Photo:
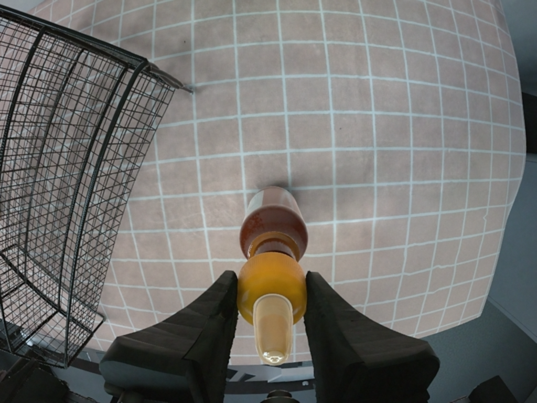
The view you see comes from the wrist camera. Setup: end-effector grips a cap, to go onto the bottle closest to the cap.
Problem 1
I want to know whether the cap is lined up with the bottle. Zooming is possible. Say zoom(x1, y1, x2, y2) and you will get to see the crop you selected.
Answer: zoom(170, 183, 390, 403)
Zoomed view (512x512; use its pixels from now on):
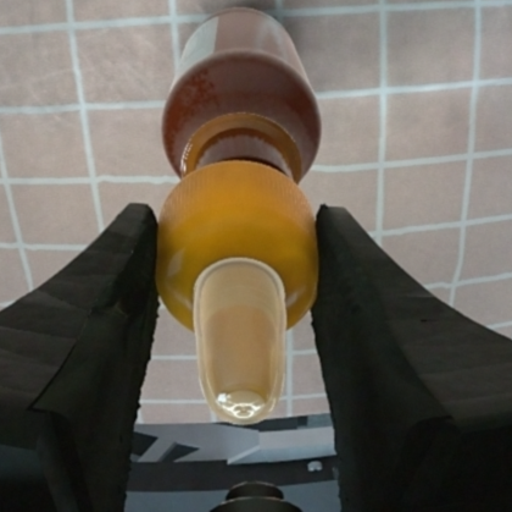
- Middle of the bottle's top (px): [243, 204]
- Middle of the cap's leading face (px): [236, 230]
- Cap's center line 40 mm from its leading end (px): [236, 363]
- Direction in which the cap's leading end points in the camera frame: [0.01, -0.21, 0.98]
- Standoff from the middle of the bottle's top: 17 mm
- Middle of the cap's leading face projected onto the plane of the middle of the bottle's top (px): [236, 193]
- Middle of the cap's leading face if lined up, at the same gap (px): [244, 241]
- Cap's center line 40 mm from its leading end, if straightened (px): [237, 364]

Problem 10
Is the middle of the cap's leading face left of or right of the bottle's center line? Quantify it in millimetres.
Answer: Left, 2 mm

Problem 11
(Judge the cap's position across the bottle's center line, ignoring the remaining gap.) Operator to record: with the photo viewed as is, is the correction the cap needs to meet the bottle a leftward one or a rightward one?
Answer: Rightward

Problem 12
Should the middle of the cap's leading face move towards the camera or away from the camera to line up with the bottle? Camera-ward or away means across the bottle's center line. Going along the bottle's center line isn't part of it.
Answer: Away

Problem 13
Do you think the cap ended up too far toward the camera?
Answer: Yes
